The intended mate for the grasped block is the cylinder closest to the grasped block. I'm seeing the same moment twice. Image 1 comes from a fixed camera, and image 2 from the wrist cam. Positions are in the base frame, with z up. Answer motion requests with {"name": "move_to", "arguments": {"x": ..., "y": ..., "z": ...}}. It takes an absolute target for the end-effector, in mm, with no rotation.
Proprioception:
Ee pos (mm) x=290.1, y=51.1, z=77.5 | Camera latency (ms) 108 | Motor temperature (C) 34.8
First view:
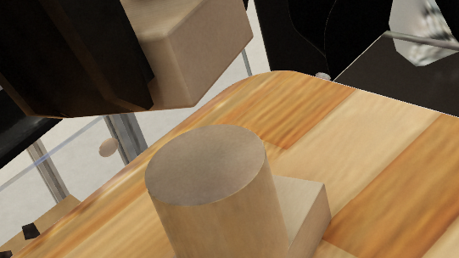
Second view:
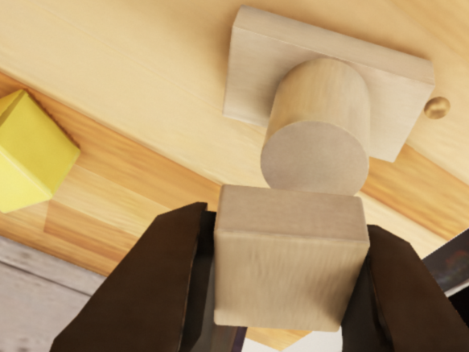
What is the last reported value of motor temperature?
34.8 C
